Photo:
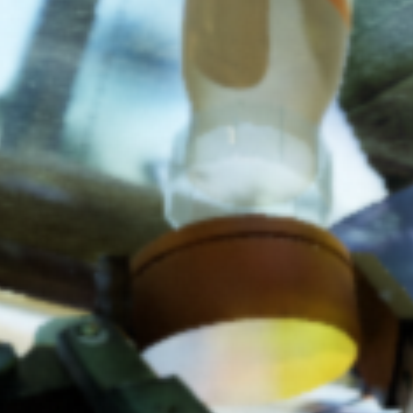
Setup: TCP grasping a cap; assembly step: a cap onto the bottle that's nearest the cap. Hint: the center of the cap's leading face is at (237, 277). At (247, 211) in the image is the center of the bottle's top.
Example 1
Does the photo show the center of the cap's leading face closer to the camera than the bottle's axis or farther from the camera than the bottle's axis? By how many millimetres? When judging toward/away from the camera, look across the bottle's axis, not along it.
15.6 mm closer
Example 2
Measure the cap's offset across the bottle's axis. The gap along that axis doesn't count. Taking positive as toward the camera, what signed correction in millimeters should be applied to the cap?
-15.6 mm
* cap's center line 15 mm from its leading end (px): (243, 334)
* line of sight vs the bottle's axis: 54.1°
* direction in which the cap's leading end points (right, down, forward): [0.00, -0.83, 0.56]
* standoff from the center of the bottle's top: 30.5 mm
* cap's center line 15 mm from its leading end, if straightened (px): (231, 334)
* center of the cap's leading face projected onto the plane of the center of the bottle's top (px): (246, 176)
